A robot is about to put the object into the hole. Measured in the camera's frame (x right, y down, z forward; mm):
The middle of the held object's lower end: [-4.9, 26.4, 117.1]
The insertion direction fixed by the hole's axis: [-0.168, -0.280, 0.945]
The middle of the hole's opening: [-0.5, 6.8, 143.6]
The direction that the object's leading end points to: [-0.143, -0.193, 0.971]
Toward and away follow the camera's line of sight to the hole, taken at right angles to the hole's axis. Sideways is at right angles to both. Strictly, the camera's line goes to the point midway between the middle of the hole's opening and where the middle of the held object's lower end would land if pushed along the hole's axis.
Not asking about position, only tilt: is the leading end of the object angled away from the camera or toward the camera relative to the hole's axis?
away
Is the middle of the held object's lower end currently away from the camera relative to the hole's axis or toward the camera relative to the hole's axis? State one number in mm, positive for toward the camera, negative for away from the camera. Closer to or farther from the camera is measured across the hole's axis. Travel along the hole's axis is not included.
-8
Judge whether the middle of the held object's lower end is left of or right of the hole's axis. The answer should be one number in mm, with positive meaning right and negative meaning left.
-13
